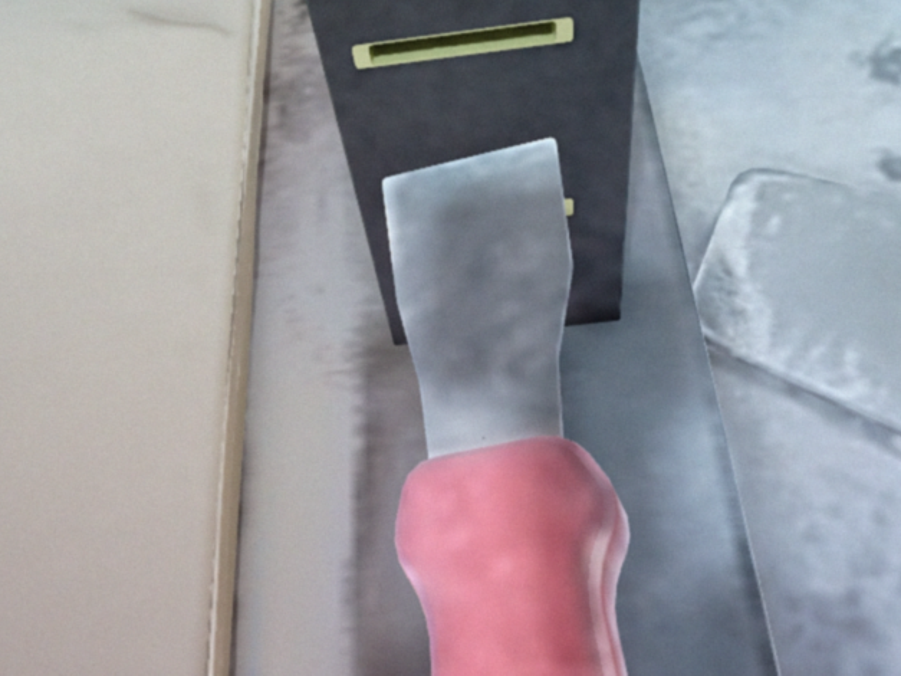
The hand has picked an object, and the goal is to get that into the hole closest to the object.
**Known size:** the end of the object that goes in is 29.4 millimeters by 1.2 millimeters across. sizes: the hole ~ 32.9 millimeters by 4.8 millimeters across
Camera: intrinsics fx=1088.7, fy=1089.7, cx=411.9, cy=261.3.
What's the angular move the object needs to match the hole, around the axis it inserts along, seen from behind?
10.7 degrees clockwise
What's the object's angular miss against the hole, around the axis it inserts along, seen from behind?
10.7 degrees counterclockwise
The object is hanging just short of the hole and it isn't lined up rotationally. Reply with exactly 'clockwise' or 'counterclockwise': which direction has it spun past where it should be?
counterclockwise
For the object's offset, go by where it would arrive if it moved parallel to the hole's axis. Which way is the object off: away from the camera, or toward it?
away
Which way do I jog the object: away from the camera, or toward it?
toward
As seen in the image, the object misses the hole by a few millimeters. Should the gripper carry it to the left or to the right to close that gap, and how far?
To the right, 2 mm
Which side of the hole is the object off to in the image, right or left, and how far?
Left, 2 mm
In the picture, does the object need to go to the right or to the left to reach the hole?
It needs to go to the right.
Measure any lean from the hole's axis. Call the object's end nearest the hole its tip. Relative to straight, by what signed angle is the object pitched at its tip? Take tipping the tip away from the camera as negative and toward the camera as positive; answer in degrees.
-2.1°
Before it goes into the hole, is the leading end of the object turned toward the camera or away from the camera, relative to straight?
away
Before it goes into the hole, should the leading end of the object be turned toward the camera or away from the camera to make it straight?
toward
